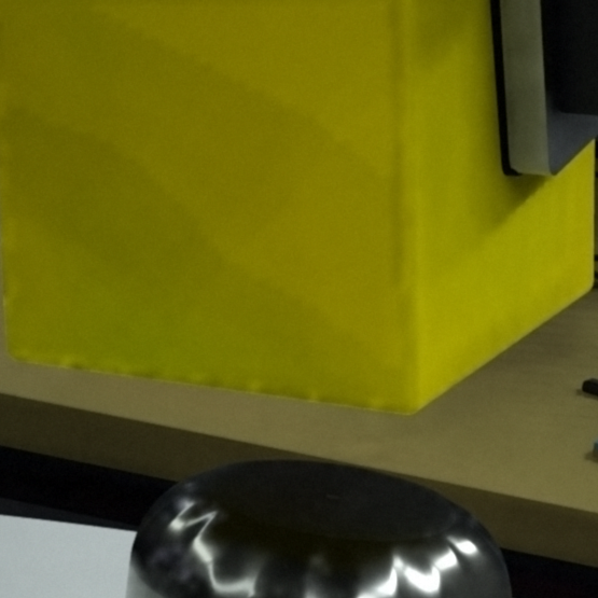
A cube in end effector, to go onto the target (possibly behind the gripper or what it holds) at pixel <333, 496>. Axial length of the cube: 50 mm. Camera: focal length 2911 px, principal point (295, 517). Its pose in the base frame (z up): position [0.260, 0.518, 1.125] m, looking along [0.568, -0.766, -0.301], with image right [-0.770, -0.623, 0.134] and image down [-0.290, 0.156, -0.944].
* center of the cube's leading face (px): (308, 326)
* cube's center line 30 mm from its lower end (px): (300, 60)
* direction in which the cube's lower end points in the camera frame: [0.03, 0.93, 0.36]
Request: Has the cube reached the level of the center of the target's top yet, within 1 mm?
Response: no
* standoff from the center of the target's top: 17.1 mm
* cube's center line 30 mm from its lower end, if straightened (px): (345, 60)
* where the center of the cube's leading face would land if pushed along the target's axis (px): (288, 471)
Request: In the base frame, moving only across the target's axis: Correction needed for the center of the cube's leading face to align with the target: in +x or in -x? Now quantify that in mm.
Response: -x, 8.6 mm
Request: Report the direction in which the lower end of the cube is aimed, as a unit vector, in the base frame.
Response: [-0.09, -0.14, -0.99]
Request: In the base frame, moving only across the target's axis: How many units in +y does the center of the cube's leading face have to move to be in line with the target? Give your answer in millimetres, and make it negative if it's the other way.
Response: 2.6
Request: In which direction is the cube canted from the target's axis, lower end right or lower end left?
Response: right
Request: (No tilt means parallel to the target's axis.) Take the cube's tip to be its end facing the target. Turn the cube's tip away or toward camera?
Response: toward
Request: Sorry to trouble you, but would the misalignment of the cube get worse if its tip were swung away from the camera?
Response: Yes
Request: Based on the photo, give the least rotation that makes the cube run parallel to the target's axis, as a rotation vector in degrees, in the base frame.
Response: [8, -5, 0]
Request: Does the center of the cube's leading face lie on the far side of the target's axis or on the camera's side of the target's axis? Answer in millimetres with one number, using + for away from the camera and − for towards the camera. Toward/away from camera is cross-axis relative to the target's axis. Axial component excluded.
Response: 7.2
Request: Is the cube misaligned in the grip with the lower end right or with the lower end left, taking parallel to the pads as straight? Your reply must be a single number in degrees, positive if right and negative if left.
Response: 0
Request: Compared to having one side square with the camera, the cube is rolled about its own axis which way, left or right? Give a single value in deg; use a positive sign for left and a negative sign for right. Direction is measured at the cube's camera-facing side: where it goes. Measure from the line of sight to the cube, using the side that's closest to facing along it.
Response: 28
